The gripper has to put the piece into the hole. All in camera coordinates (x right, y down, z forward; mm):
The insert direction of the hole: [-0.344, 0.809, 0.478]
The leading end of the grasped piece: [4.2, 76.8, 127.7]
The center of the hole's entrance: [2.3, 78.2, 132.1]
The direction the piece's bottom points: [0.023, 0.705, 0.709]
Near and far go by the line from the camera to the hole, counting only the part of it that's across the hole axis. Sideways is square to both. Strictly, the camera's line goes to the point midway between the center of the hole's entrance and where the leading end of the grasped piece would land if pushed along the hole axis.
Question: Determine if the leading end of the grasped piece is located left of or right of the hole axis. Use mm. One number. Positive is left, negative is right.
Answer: -2.2
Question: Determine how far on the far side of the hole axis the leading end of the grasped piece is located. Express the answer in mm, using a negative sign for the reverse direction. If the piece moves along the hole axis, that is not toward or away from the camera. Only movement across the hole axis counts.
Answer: -2.3
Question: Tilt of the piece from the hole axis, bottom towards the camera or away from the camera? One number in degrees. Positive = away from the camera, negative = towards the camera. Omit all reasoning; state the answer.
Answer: 24.3
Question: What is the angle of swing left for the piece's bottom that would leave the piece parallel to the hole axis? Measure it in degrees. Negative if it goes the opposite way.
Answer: 8.8
